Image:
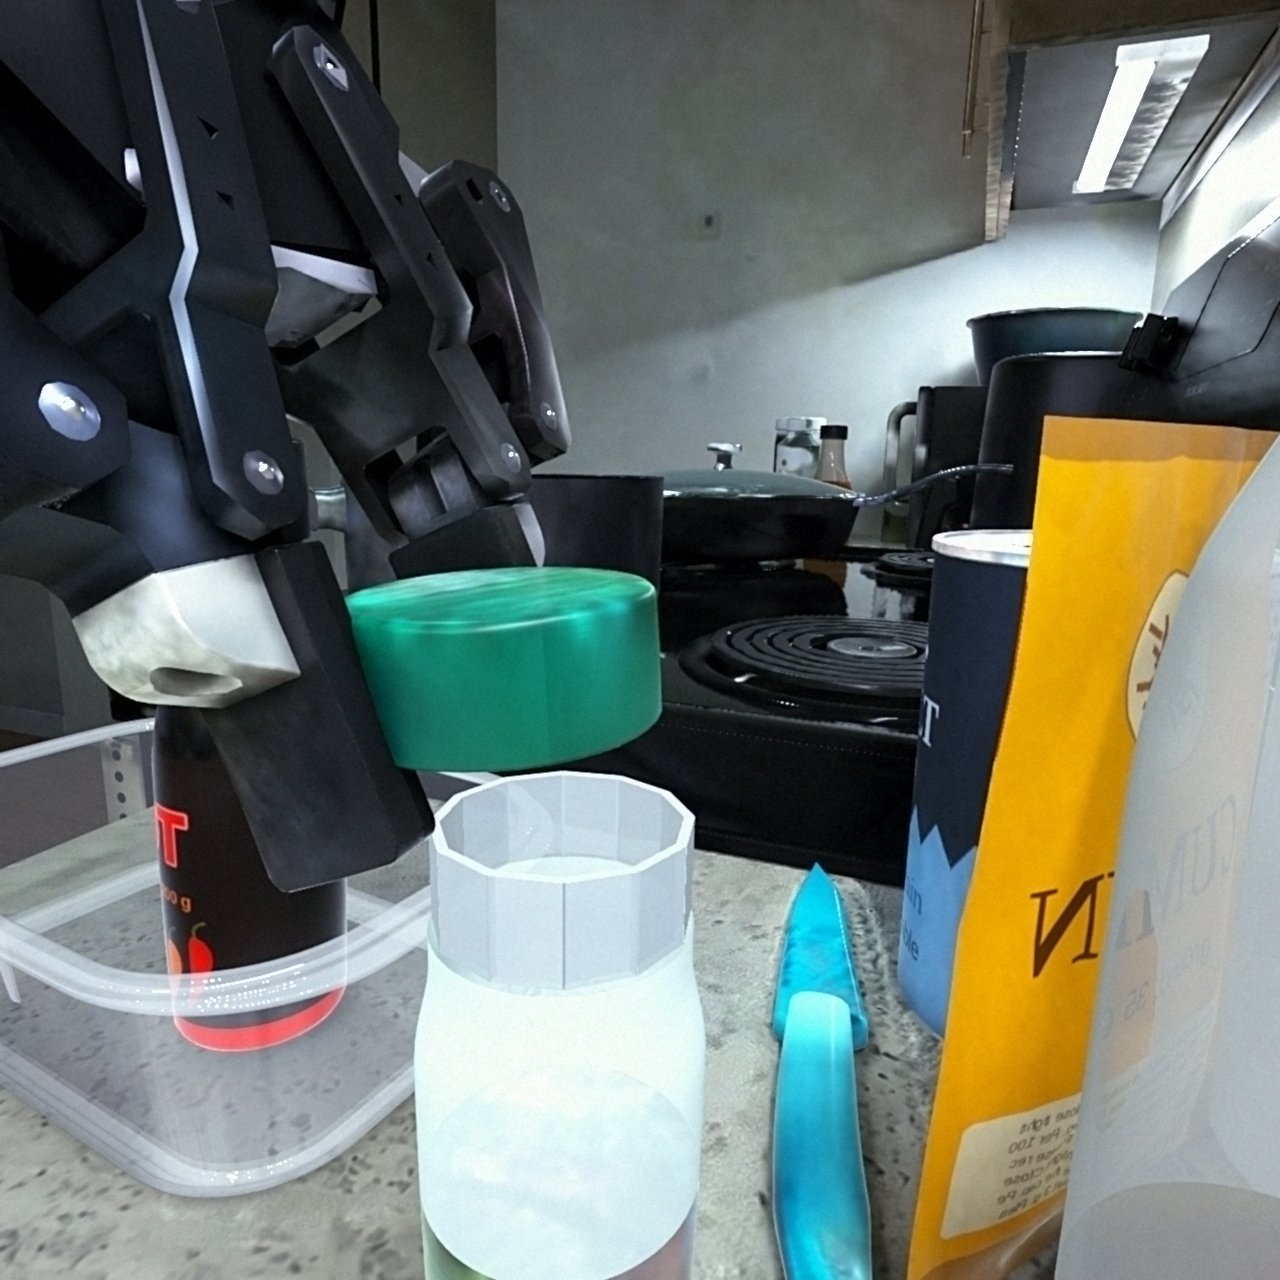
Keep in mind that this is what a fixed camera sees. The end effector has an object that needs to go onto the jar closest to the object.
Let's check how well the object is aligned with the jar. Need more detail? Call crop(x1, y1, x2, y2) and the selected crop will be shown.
crop(240, 520, 840, 1120)
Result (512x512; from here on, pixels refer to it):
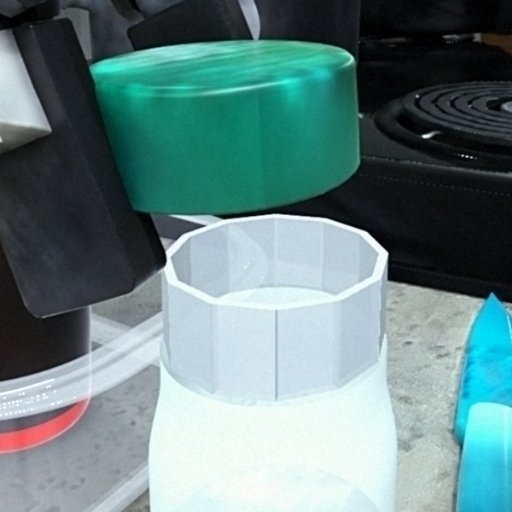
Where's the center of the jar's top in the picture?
[275, 255]
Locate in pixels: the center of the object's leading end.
[228, 168]
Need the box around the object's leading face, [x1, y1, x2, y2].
[90, 134, 359, 216]
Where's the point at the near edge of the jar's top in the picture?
[280, 309]
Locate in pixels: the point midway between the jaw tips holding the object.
[191, 238]
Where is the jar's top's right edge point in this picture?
[386, 251]
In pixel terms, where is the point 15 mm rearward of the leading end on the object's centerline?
[222, 75]
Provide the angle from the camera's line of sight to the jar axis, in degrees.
66°
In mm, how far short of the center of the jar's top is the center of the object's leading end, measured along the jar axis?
13.9 mm
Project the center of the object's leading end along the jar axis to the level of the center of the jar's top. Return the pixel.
[229, 250]
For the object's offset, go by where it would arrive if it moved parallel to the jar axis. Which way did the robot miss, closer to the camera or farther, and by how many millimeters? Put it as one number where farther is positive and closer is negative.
+2.5 mm
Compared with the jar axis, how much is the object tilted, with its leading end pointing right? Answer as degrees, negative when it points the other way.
+3
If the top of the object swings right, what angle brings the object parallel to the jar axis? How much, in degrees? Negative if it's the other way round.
+3
